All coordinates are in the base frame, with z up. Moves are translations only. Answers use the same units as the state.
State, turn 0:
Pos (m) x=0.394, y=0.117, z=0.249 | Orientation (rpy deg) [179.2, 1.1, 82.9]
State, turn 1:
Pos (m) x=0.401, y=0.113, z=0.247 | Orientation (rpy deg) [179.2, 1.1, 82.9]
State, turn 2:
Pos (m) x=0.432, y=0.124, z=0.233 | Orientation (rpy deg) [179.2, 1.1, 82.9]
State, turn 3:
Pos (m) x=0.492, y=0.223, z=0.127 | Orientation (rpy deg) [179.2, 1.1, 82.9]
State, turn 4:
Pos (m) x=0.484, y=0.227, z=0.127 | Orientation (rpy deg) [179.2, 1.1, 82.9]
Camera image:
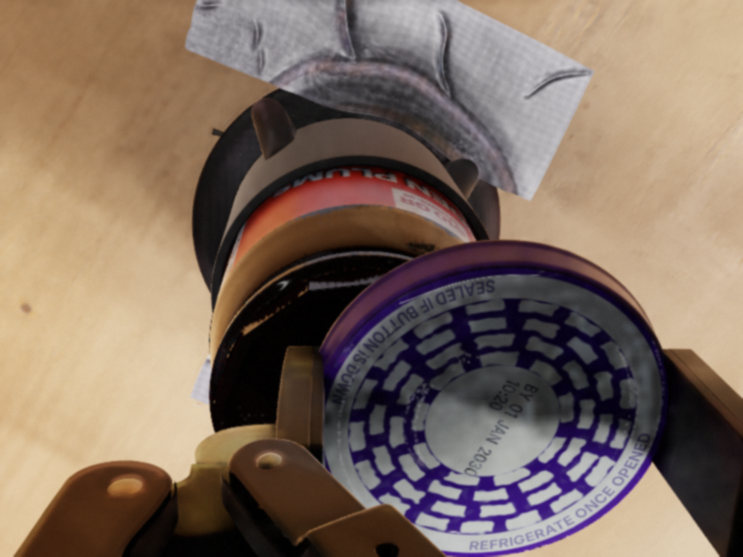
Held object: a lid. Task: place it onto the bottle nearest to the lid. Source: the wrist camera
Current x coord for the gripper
0.484 m

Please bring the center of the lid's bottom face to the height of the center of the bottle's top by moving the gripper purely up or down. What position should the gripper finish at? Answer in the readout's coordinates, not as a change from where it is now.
x=0.484, y=0.227, z=0.121
